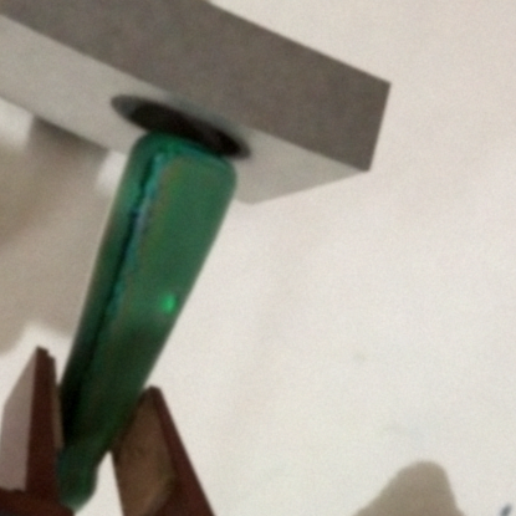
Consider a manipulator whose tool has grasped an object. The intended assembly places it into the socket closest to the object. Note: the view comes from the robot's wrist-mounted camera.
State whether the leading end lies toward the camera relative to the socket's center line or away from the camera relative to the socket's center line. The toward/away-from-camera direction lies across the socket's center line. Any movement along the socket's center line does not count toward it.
away
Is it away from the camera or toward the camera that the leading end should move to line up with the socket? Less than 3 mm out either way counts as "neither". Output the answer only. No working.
toward
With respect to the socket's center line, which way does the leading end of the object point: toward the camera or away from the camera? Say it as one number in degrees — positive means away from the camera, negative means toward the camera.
0
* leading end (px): [190, 150]
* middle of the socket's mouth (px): [180, 129]
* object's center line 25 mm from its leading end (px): [159, 233]
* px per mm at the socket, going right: 3.7
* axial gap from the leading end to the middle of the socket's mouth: 2.6 mm
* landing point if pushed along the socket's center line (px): [193, 142]
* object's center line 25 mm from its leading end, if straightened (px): [159, 233]
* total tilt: 0°
